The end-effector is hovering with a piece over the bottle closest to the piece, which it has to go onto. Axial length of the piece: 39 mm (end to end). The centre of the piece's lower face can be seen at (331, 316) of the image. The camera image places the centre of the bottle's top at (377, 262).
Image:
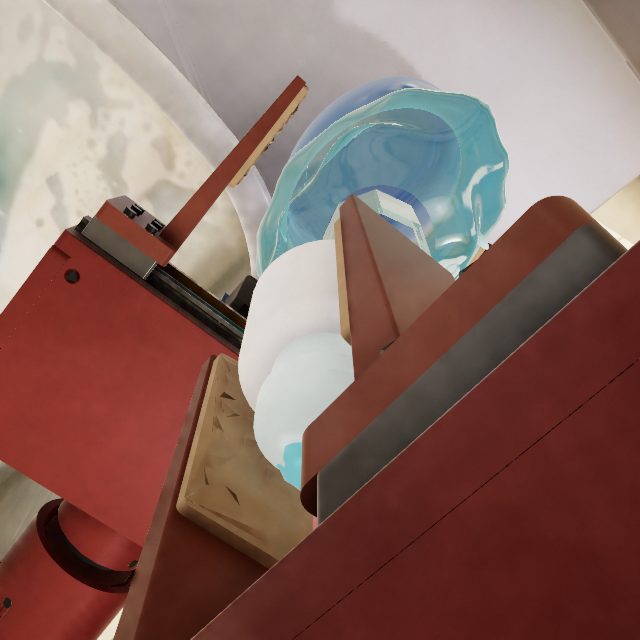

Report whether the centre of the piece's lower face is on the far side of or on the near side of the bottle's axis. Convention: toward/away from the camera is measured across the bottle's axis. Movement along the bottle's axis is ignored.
Far side
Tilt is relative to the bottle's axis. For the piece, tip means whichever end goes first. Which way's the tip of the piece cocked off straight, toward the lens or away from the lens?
Toward
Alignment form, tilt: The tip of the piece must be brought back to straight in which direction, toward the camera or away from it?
The tip must be brought back 5° away from the camera.
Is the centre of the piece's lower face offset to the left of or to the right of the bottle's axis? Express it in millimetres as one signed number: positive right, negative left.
-11
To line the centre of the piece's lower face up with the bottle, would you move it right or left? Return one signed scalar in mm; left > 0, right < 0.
-11
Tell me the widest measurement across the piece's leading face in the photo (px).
162 px
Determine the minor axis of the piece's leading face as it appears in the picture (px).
144 px
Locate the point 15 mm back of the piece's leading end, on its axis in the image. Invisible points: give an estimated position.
(331, 356)
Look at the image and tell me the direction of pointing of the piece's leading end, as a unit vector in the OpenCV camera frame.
[0.01, -0.47, 0.88]
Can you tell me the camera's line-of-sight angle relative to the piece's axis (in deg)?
27°
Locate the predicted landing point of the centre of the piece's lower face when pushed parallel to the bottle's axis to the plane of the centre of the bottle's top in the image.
(332, 270)
